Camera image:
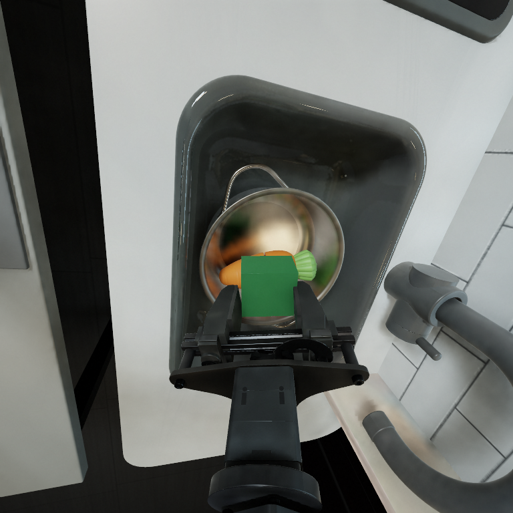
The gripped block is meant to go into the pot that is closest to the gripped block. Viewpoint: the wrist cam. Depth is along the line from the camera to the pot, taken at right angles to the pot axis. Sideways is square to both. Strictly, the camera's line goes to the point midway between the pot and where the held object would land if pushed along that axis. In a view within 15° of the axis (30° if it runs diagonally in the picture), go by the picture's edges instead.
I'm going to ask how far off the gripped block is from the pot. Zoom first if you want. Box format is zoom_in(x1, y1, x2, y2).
zoom_in(150, 120, 460, 430)
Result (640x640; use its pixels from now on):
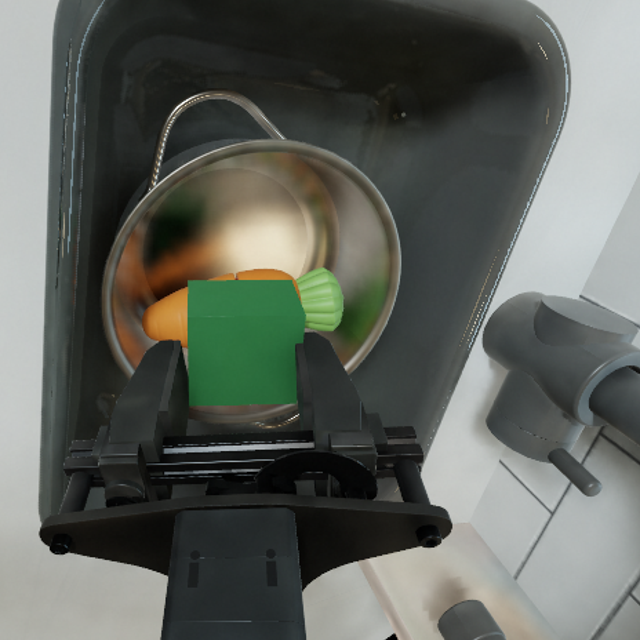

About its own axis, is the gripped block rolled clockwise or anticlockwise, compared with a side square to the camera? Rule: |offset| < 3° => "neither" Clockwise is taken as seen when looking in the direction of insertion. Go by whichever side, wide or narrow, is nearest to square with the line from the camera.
Clockwise

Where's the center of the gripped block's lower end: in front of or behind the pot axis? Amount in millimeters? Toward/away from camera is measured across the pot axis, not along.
Behind, 0.6 mm

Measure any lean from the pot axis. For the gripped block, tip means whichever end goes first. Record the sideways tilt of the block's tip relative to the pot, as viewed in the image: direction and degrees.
Right, 10.5°

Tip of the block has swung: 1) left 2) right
2

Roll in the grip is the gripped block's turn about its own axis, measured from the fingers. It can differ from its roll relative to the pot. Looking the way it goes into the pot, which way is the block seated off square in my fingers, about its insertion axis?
Clockwise

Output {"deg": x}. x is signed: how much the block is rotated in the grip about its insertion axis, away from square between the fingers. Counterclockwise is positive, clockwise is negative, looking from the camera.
{"deg": -6.8}

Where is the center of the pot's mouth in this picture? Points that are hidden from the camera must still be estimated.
(260, 299)

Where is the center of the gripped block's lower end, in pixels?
(238, 322)

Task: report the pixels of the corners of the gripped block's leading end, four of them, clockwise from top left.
(188, 280), (291, 279), (284, 360), (189, 362)

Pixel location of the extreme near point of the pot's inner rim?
(185, 174)

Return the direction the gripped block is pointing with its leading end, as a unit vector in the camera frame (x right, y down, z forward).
[-0.05, -0.45, 0.89]

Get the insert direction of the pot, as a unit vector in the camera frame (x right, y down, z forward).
[-0.23, -0.40, 0.89]

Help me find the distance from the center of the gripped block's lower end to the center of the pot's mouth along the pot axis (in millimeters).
4.3 mm

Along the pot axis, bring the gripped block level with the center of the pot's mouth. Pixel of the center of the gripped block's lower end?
(235, 317)
